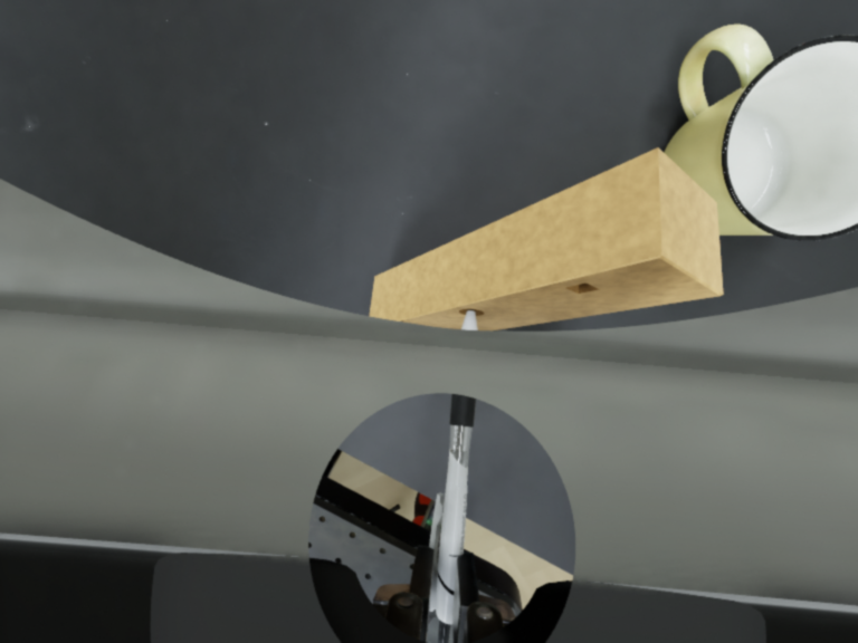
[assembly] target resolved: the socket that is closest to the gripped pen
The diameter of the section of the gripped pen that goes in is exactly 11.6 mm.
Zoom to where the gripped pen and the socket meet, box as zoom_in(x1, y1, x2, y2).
zoom_in(400, 250, 520, 370)
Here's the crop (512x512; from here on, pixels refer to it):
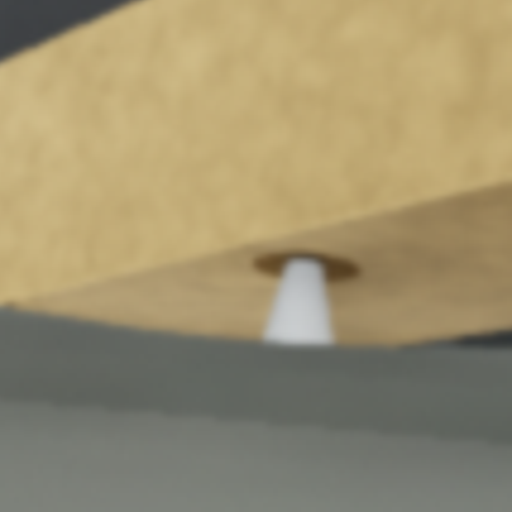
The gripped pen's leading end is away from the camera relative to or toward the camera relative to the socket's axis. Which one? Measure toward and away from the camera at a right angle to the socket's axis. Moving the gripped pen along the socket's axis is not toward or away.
toward
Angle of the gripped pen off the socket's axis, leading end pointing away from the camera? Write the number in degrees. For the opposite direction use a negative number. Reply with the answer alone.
-1
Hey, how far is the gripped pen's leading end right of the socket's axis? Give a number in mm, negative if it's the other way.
-0.3
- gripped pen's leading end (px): (304, 262)
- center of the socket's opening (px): (306, 267)
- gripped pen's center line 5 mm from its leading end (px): (301, 306)
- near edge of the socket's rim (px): (307, 253)
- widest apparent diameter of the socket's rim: 109 px
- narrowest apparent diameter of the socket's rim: 28 px
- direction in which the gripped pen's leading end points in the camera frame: [0.10, -0.97, 0.21]
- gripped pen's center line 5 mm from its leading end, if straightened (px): (301, 306)
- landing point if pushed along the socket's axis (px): (304, 259)
